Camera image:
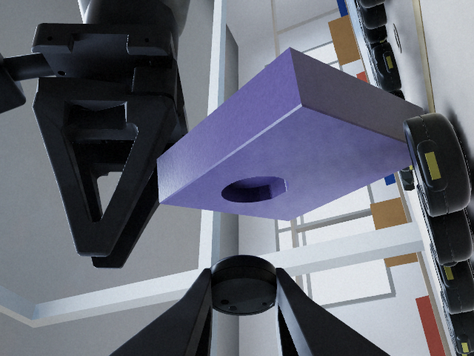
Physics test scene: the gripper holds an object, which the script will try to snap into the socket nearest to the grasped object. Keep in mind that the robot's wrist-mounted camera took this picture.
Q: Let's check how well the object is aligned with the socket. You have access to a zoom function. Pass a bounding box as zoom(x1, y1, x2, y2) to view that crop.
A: zoom(130, 140, 330, 340)
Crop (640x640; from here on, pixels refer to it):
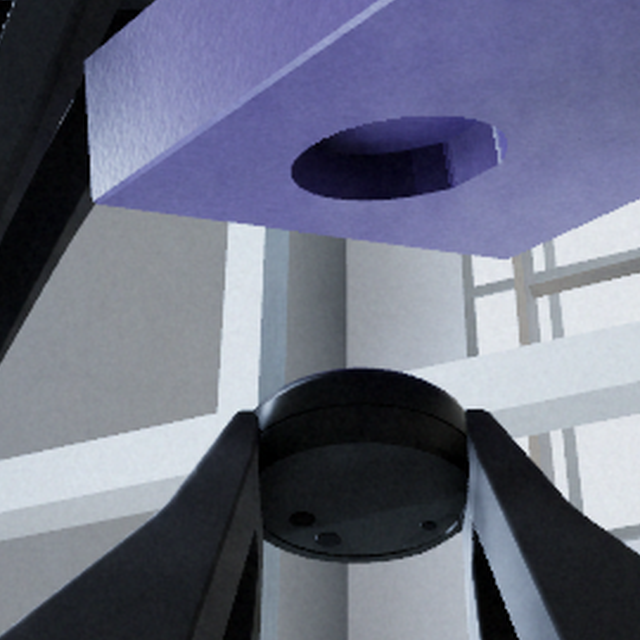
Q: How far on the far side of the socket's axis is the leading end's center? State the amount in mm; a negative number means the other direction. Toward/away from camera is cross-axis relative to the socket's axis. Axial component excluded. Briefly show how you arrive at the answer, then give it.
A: Leading end at (357, 416), socket at (400, 161)
Gap along the axis ≈ 36.2 mm
Pushed straight in, it lands at (324, 152)
Its miss has a component of 19.7 px nearer to the camera
Scale that way ≈ 2.67 px/mm
Offset = 19.7 / 2.67 = 7.4 mm
Answer: -7.4
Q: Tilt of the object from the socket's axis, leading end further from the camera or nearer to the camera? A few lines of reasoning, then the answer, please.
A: If it were straight, the object would be seen about 78° from end-on
It's seen about 57° from end-on
Its rear end leans 78 - 57 = 21° nearer to the camera, so its leading end points further from the camera
Answer: further
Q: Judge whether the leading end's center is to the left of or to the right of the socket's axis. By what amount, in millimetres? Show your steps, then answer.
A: Leading end at (357, 416), socket at (400, 161)
Gap along the axis ≈ 36.2 mm
Pushed straight in, it lands at (324, 152)
Its miss has a component of 74.5 px to the left
Scale that way ≈ 7.21 px/mm
Offset = 74.5 / 7.21 = 10.3 mm
Answer: 10.3 mm left
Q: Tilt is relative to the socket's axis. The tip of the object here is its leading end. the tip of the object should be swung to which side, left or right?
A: left
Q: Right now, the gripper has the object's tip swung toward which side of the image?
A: Right
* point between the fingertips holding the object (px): (362, 448)
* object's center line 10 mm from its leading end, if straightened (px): (367, 496)
